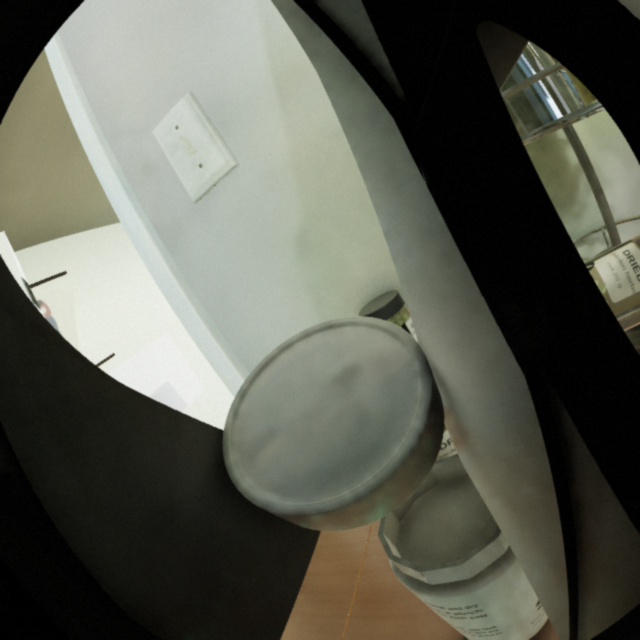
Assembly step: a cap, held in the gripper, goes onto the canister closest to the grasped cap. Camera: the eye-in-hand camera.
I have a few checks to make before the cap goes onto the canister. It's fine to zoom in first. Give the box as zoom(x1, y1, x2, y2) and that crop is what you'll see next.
zoom(200, 250, 590, 640)
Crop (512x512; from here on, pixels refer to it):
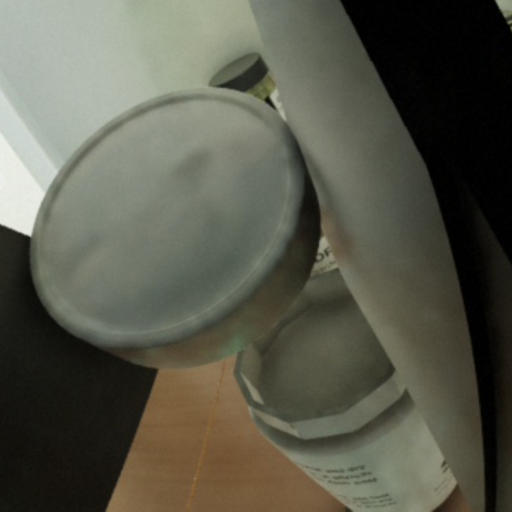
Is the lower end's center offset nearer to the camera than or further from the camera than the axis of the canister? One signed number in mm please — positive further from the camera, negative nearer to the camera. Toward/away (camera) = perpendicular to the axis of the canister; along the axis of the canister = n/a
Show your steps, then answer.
Lower end at (185, 237), canister at (319, 337)
Gap along the axis ≈ 33.1 mm
Pushed straight on, it lands at (273, 354)
Its miss has a component of 11.4 px further from the camera
Scale that way ≈ 3.72 px/mm
Offset = 11.4 / 3.72 = 3.1 mm
Answer: 3.1
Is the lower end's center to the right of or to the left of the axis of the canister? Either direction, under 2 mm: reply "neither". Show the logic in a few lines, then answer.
Lower end at (185, 237), canister at (319, 337)
Gap along the axis ≈ 33.1 mm
Pushed straight on, it lands at (273, 354)
Its miss has a component of 47.1 px to the left
Scale that way ≈ 5.37 px/mm
Offset = 47.1 / 5.37 = 8.8 mm
Answer: left
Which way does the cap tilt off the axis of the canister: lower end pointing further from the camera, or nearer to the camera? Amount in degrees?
further, 25 degrees
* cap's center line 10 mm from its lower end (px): (155, 204)
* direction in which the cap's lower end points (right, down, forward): [0.46, 0.69, 0.56]
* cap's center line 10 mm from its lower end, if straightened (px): (149, 187)
